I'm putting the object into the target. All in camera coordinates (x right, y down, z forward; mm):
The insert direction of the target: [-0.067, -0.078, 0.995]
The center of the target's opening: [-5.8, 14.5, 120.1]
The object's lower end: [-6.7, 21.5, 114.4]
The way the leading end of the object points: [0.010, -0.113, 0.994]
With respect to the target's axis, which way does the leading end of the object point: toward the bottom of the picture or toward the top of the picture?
up
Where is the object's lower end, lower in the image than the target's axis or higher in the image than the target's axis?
lower
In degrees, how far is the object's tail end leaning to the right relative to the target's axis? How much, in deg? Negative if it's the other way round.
-4.4
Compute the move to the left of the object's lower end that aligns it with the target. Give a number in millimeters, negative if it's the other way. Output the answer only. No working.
-1.3
